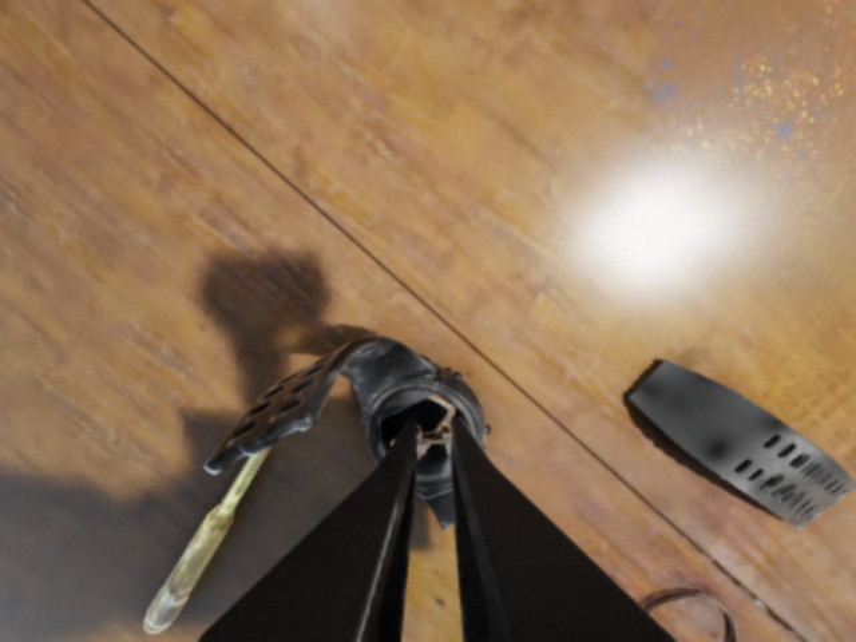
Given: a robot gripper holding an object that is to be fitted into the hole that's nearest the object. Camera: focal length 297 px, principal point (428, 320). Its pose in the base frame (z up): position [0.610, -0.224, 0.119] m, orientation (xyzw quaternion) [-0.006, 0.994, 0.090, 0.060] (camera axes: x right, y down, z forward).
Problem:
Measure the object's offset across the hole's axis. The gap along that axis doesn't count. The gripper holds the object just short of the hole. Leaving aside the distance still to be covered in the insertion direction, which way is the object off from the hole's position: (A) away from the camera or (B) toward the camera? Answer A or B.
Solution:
B
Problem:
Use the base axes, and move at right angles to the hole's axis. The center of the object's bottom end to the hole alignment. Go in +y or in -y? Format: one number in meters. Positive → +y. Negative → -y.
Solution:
0.0028
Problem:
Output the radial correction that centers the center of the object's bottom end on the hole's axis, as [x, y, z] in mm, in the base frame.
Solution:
[4.8, 2.8, 0.0]
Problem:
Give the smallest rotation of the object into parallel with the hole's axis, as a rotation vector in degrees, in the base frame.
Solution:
[22, 5, 0]
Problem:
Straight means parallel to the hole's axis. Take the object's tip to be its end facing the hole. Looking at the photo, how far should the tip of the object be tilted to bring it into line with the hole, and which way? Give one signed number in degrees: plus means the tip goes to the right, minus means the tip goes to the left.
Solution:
8°
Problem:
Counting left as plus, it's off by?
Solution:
-4.2 mm
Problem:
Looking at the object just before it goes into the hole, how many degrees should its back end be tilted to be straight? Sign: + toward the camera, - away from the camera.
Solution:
+20°
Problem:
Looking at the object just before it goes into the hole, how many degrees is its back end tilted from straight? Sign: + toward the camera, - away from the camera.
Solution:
-20°
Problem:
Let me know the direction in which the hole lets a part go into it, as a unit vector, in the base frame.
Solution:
[0.00, 0.00, -1.00]
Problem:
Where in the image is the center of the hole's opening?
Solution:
(422, 436)
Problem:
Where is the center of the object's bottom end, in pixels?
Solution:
(433, 435)
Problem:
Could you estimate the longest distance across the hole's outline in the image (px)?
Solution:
95 px
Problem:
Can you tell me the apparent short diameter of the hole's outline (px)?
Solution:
85 px
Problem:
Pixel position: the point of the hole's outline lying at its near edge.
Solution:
(431, 392)
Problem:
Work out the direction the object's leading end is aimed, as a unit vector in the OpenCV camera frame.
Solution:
[0.03, -0.53, 0.85]
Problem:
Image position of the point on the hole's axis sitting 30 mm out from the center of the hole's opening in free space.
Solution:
(407, 496)
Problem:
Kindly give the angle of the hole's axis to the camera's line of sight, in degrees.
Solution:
32 degrees
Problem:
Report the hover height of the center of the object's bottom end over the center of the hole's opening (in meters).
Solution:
0.0035 m
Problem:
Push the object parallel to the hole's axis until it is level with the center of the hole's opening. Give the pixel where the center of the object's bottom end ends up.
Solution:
(434, 430)
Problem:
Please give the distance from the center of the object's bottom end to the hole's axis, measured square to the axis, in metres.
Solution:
0.0056 m
